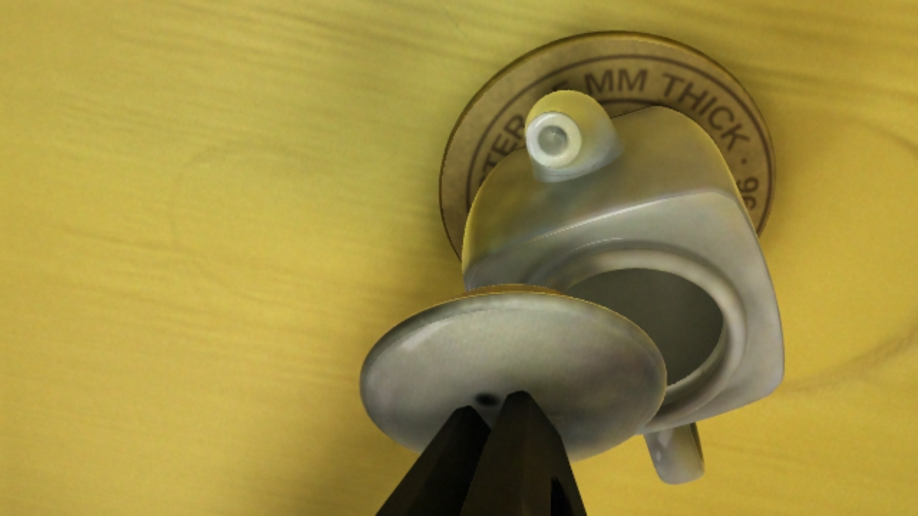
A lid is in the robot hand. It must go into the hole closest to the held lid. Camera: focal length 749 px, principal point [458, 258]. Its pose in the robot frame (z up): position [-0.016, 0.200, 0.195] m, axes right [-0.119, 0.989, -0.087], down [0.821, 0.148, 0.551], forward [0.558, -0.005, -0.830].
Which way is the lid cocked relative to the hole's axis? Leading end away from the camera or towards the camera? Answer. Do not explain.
Towards

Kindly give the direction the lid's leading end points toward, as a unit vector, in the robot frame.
[-0.23, -0.10, -0.97]

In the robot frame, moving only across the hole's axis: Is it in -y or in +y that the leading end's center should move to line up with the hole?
+y

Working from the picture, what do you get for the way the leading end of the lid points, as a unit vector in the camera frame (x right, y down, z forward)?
[0.01, -0.73, 0.68]

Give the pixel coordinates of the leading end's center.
[509, 344]

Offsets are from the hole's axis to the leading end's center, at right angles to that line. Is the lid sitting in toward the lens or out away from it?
in

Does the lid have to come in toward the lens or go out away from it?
out

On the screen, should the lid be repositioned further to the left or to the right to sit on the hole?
It should be repositioned further to the right.

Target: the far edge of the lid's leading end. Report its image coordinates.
[516, 395]

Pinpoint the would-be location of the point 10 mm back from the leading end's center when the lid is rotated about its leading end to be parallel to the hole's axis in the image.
[507, 379]

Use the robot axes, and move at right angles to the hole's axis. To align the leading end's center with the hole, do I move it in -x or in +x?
+x

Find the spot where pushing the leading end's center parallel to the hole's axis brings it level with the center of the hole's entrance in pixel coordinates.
[511, 307]

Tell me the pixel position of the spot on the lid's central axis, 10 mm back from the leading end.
[511, 388]

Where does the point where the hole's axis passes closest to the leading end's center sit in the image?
[636, 388]

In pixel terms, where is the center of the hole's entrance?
[630, 349]

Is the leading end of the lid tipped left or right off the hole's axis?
Left

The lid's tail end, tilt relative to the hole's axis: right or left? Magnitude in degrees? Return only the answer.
Right, 2 deg

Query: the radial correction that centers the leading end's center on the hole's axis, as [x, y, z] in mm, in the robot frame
[6.5, 26.3, 0.0]

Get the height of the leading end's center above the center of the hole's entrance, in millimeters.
12 mm

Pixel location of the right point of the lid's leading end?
[605, 336]
